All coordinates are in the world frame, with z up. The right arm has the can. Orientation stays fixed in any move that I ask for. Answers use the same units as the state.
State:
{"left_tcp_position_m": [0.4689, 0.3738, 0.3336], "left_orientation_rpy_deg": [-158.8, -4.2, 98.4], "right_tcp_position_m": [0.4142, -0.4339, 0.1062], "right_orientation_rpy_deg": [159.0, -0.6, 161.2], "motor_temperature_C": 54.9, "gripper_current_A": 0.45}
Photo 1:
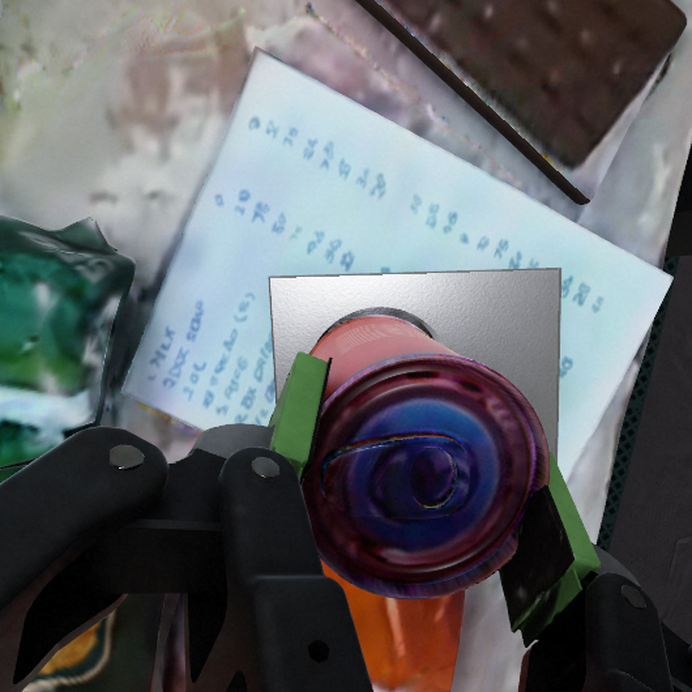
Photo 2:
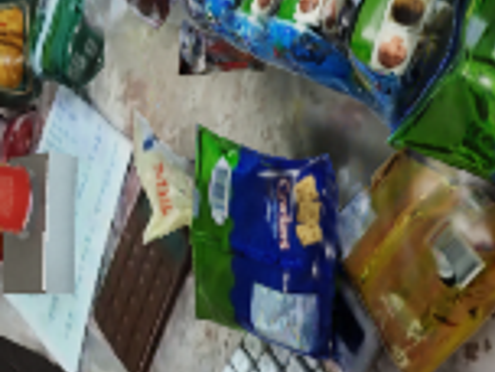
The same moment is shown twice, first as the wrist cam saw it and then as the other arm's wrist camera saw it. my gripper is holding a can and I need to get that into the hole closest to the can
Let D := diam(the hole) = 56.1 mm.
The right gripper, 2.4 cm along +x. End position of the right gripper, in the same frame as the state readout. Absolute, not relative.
[0.4382, -0.4339, 0.1062]
